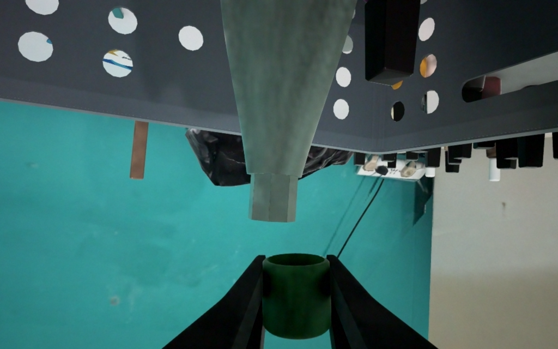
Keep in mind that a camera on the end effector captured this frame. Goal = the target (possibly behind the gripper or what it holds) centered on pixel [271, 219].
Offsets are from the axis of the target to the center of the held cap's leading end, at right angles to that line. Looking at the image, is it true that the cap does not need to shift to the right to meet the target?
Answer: Yes

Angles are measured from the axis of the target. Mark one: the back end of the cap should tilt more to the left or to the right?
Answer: left
